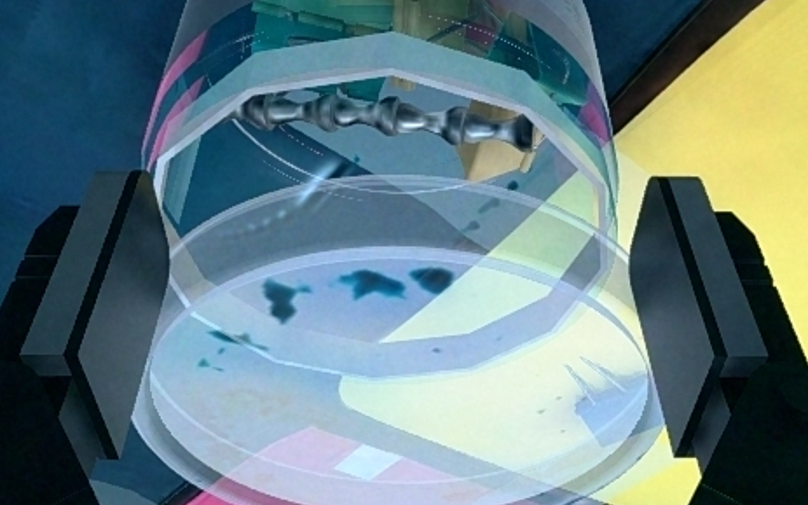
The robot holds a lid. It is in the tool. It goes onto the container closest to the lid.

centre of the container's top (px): (382, 256)
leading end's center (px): (402, 363)
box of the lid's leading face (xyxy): [134, 174, 663, 483]
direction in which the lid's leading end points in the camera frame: [-0.01, -0.75, 0.66]
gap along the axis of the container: 20.2 mm
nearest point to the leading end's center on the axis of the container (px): (378, 336)
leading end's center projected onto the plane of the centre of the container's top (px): (404, 284)

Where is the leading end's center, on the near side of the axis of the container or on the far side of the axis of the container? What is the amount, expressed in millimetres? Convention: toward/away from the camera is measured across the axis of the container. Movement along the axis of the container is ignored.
far side, 9.0 mm

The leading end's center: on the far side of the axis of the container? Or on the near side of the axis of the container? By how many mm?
far side, 9.0 mm

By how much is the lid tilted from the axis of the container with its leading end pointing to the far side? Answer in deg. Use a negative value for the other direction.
1

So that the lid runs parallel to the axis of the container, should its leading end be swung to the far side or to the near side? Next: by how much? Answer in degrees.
near side, 1°

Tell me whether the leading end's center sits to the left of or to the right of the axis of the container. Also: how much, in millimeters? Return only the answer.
right, 4.9 mm
